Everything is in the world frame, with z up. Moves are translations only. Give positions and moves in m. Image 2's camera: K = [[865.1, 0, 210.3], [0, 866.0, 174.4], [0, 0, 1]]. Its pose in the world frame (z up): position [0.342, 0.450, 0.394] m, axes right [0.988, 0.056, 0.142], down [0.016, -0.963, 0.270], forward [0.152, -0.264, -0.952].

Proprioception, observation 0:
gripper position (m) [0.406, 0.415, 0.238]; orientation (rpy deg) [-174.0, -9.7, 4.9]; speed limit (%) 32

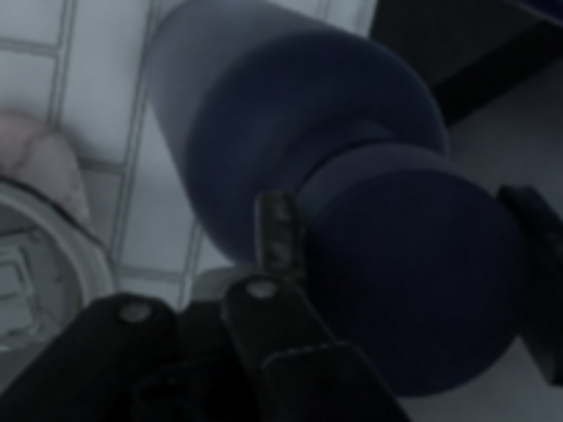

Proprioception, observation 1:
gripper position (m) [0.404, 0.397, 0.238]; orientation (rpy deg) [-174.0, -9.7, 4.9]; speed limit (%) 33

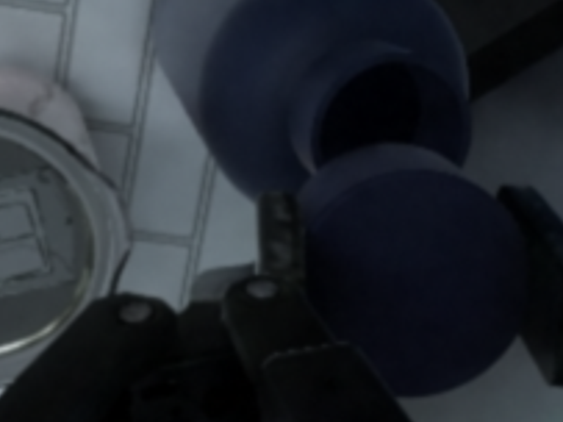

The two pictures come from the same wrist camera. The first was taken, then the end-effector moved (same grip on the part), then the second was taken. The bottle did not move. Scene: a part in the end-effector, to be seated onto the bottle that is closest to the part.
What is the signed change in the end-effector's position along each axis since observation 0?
[-0.002, -0.018, 0.000]
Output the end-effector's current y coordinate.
0.397 m
